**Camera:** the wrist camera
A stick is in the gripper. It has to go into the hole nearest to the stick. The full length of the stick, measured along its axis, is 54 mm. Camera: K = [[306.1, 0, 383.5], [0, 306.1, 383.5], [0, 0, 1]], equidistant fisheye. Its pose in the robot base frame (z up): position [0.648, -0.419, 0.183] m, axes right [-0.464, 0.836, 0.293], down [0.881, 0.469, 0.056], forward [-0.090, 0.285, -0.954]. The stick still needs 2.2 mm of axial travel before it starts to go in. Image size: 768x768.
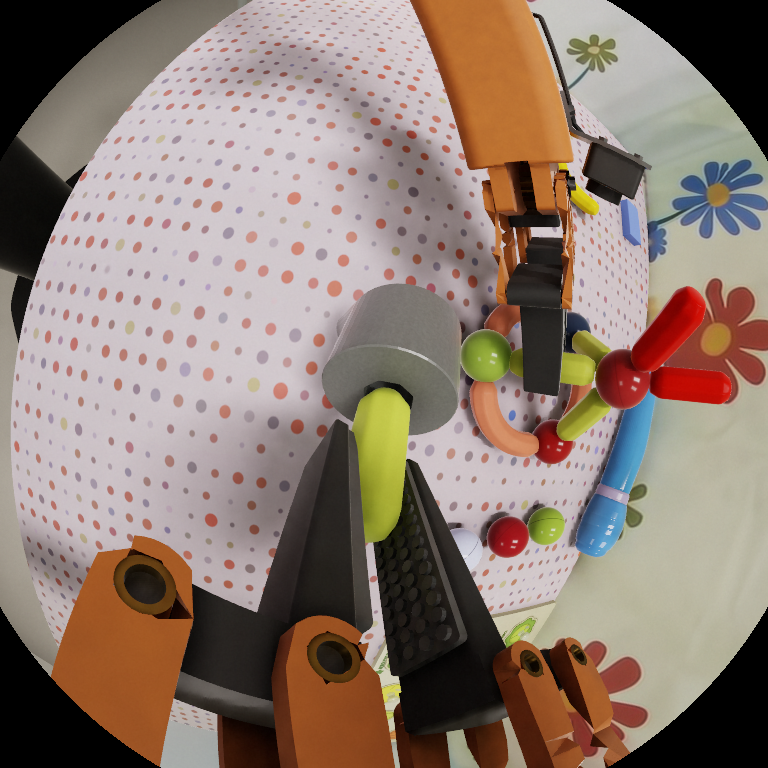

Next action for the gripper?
Swing the stick's back end 2 deg left and 13 deg away from the camera, pivoting on its leading end. Shift the stick 1.6 mm away from the camera. Then push it straight in.
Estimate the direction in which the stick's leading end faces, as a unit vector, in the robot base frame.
[-0.65, 0.05, -0.76]
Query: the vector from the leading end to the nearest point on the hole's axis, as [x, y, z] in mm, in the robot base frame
[0.7, 1.1, -1.0]
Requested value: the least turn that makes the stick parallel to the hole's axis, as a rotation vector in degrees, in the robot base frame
[-2, 13, 2]
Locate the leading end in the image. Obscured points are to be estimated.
[386, 400]
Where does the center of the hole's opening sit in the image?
[387, 398]
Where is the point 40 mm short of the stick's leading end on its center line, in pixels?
[369, 491]
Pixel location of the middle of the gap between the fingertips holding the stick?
[361, 471]
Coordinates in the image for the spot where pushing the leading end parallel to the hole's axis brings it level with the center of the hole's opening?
[387, 395]
